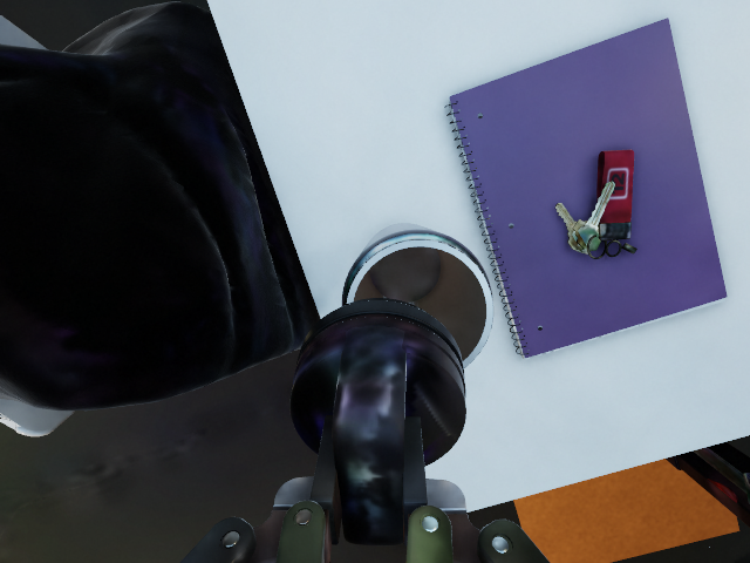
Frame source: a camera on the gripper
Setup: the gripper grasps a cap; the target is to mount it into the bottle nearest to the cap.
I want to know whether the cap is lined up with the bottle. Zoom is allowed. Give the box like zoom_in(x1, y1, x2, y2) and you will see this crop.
zoom_in(120, 90, 560, 530)
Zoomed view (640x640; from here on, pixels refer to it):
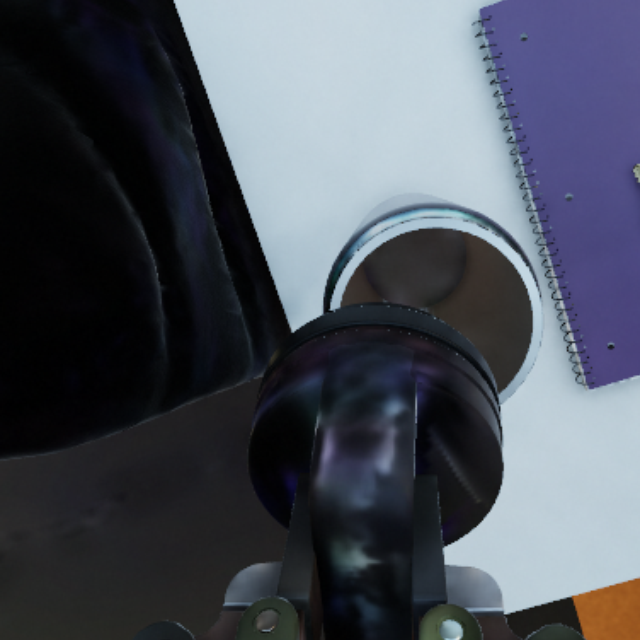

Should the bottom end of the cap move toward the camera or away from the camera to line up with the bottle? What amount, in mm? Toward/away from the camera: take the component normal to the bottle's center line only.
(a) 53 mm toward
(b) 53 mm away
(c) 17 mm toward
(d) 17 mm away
c

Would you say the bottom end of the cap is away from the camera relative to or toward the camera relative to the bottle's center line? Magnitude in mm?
17 mm away
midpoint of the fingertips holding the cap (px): (370, 501)
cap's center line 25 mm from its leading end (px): (376, 443)

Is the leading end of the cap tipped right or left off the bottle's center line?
right

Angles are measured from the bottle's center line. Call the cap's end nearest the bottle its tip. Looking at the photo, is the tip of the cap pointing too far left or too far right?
It's pointing too far right.
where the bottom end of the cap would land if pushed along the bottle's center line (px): (380, 374)
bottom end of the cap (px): (379, 390)
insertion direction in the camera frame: [0.03, -0.16, 0.99]
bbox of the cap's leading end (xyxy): [278, 302, 483, 465]
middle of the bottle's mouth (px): (435, 324)
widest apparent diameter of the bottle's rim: 197 px
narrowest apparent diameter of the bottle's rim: 189 px

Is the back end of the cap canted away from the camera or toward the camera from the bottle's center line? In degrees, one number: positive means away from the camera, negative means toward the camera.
19

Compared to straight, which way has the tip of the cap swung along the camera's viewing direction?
Toward the camera
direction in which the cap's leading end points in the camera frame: [0.06, -0.48, 0.88]
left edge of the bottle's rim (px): (337, 334)
